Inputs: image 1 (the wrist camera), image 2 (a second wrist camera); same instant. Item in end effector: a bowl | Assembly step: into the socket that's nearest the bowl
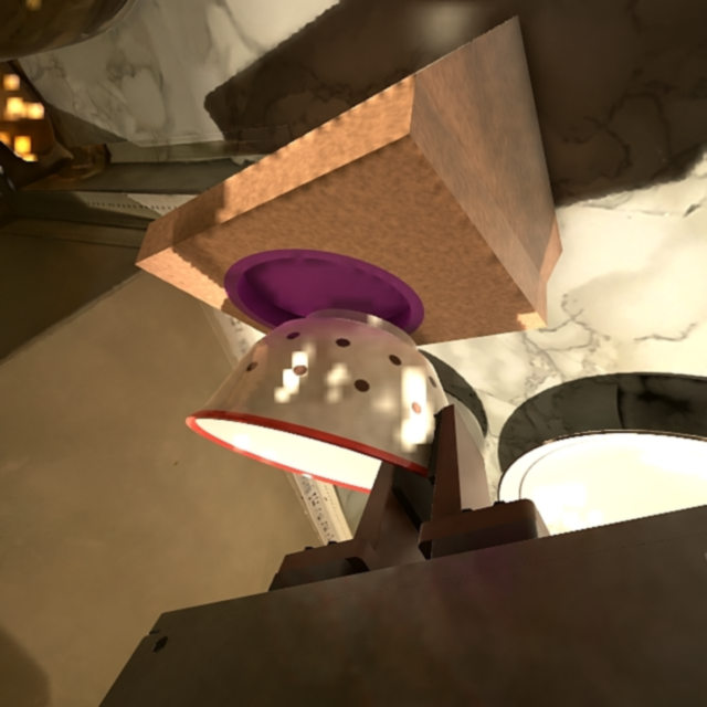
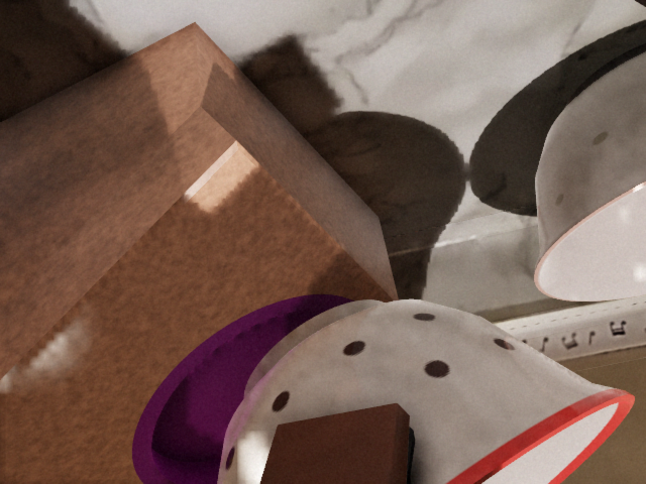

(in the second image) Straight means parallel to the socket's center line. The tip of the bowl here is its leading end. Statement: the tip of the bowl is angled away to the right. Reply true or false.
true
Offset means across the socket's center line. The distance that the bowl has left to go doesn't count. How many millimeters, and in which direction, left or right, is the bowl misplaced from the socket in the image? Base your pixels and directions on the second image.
21 mm, right
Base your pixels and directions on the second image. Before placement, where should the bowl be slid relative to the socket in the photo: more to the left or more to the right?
It should be slid more to the left.
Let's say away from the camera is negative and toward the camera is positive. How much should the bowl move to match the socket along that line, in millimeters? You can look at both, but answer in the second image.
-10 mm
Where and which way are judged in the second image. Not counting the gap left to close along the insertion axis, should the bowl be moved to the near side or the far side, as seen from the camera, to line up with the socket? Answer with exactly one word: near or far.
far
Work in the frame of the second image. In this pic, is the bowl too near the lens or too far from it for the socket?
Too near
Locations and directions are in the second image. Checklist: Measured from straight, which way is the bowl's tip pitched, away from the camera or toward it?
The tip is pitched 6° toward the camera.
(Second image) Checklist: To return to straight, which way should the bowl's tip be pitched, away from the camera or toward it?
The tip should be pitched 6° away from the camera.
